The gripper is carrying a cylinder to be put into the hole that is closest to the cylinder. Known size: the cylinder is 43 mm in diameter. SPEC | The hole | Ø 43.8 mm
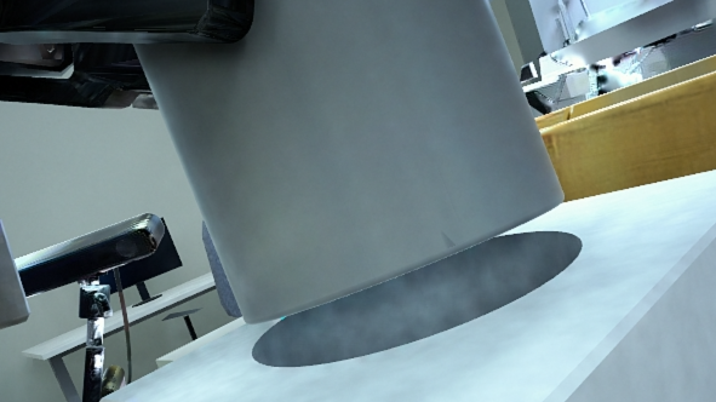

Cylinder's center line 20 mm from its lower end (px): (344, 119)
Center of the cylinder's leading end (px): (401, 262)
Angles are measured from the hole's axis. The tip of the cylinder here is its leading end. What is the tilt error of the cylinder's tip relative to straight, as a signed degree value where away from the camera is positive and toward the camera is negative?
-7°
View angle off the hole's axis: 77°
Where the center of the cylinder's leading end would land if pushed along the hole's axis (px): (410, 289)
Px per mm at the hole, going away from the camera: 1.7
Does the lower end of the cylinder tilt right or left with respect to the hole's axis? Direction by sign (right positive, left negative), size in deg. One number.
2
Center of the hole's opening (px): (409, 290)
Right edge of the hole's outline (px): (571, 233)
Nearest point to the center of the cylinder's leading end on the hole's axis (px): (399, 263)
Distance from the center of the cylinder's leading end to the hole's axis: 0.4 mm
